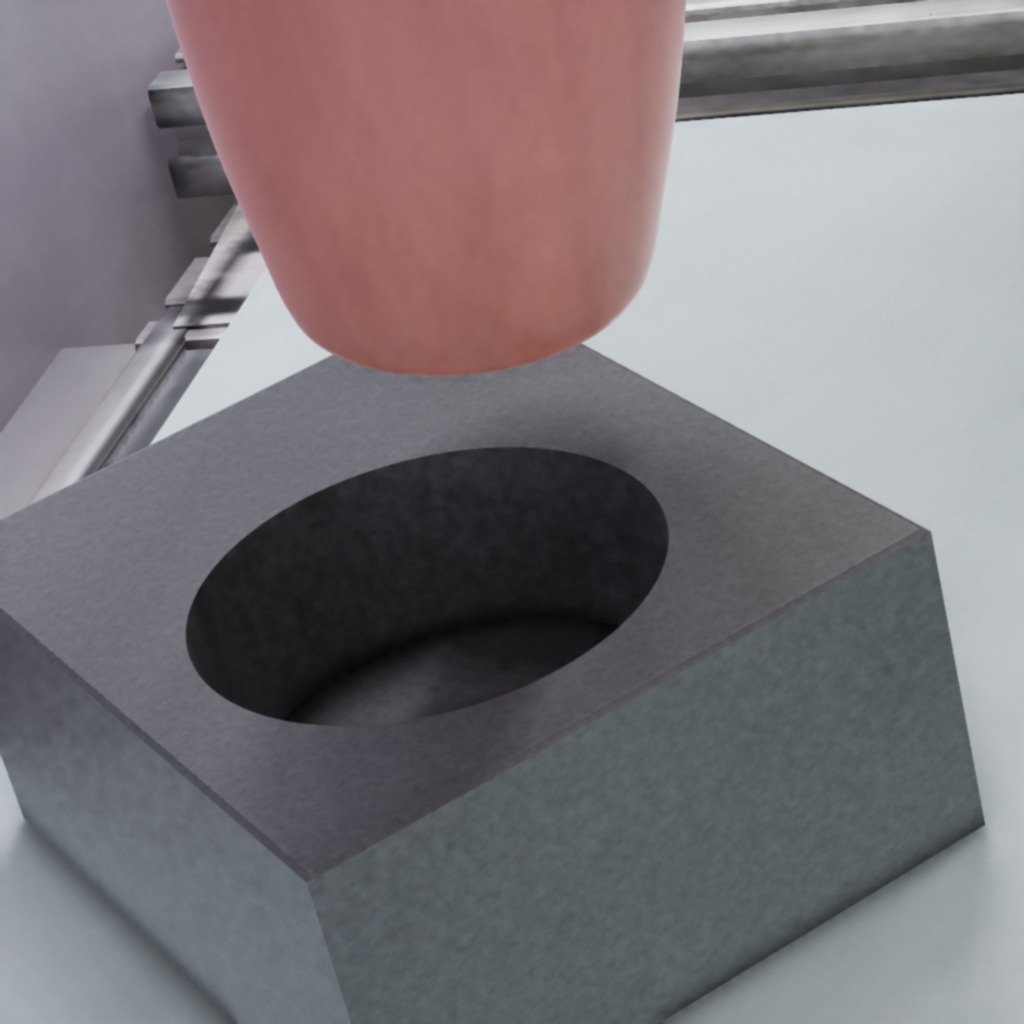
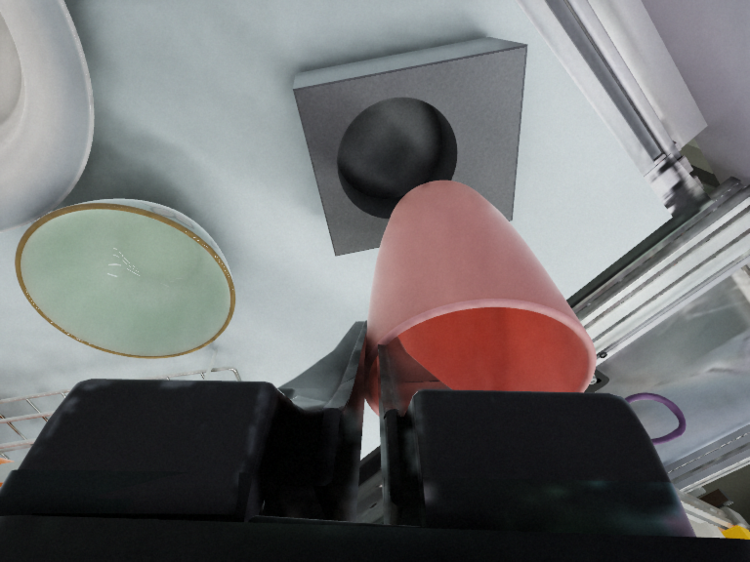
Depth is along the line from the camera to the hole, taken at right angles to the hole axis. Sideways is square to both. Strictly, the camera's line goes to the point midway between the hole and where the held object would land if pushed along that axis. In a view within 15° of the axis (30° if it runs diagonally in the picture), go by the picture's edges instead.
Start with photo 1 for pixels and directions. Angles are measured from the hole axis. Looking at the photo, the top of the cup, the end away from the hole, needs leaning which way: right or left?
left

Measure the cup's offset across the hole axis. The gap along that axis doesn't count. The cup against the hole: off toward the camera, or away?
away

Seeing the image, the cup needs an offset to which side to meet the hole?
The left

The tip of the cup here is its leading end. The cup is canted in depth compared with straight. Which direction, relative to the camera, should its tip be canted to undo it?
Toward the camera

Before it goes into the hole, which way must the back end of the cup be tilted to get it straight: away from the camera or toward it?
The back end must be tilted 8° away from the camera.
